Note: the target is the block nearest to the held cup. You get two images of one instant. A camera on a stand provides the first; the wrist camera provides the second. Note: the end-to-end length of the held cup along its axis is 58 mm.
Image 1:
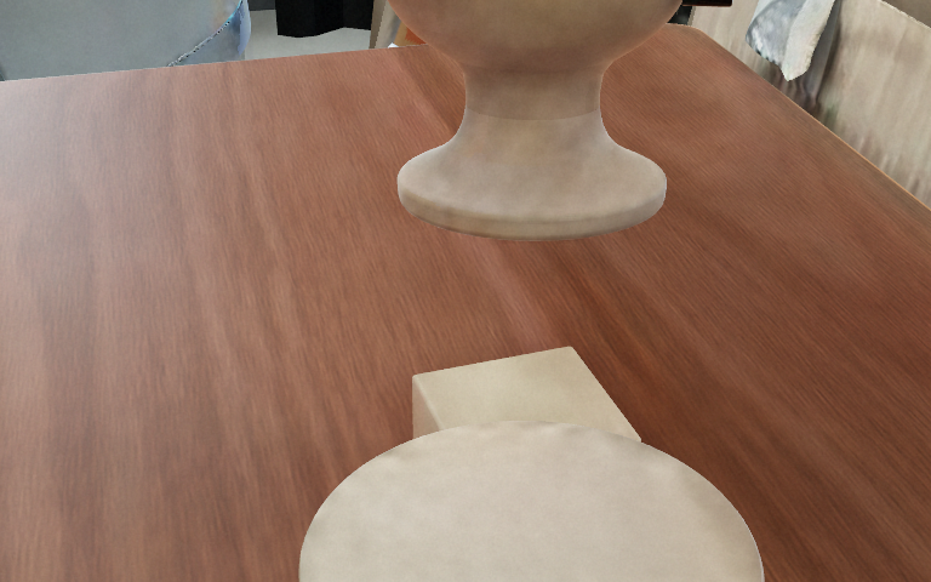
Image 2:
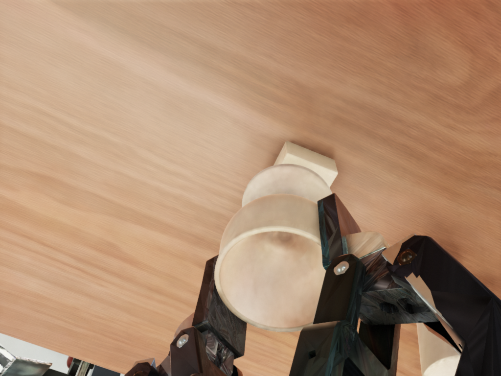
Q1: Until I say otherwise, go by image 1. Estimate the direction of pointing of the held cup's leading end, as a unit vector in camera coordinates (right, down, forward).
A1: [0.01, 0.93, 0.38]

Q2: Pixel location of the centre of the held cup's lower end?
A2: (531, 198)

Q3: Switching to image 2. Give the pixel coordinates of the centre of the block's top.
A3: (300, 185)

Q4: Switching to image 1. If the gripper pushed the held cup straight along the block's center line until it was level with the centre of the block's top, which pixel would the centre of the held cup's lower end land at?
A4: (527, 364)

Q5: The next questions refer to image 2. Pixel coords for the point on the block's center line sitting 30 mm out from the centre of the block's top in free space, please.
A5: (304, 218)

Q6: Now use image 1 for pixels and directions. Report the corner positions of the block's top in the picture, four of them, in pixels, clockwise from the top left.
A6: (409, 373), (572, 343), (645, 438), (465, 475)

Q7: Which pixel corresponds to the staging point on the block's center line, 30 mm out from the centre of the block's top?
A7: (526, 237)

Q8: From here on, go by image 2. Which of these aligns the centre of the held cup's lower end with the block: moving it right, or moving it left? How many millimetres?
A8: 7 mm right

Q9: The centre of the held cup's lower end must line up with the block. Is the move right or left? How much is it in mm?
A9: 7 mm right

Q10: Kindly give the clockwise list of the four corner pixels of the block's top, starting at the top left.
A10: (287, 152), (339, 172), (313, 215), (264, 197)

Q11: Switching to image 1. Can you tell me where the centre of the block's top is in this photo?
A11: (523, 404)

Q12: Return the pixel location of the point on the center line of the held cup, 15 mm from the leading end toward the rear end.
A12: (532, 104)

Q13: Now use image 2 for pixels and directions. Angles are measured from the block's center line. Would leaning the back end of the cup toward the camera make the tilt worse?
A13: Yes

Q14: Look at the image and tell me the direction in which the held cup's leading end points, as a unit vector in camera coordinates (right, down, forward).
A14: [0.13, -0.45, 0.88]

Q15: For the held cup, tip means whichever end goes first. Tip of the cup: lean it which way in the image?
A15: Left

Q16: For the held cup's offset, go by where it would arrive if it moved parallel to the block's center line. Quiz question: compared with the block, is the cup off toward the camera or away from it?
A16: Toward it

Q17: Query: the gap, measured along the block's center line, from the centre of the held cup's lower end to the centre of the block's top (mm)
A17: 31

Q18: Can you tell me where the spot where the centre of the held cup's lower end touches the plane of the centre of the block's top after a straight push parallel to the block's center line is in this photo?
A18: (286, 170)

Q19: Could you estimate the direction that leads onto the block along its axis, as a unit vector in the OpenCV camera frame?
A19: [0.03, -0.53, 0.85]

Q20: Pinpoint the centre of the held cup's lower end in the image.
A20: (288, 204)

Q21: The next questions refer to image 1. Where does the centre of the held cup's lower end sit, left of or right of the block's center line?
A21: right
